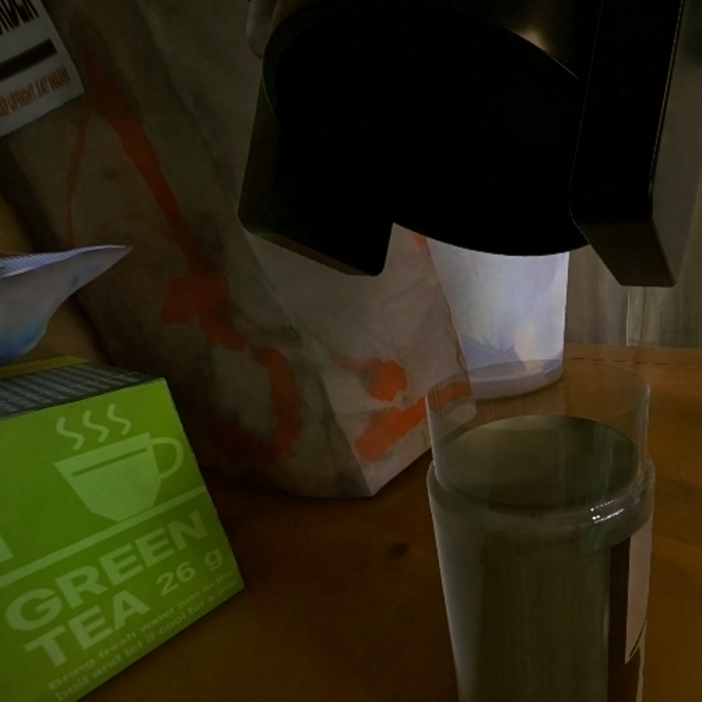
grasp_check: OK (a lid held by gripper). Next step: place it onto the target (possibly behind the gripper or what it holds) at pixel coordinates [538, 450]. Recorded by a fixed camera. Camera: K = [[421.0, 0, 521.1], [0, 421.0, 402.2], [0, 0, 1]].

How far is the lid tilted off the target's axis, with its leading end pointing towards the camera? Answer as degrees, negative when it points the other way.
24
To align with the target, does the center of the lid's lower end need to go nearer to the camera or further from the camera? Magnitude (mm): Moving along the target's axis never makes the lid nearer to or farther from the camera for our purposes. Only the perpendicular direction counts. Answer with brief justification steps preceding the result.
Leading end at (458, 177), target at (538, 450)
Gap along the axis ≈ 45.8 mm
Pushed straight on, it lands at (487, 484)
Its miss has a component of 30.4 px nearer to the camera
Scale that way ≈ 2.65 px/mm
Offset = 30.4 / 2.65 = 11.5 mm
=> 11.5 mm further
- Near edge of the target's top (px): (549, 505)
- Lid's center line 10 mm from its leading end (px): (474, 107)
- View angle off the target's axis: 64 deg
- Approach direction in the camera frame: [0.05, 0.94, 0.34]
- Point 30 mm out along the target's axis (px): (531, 290)
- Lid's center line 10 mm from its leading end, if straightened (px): (450, 86)
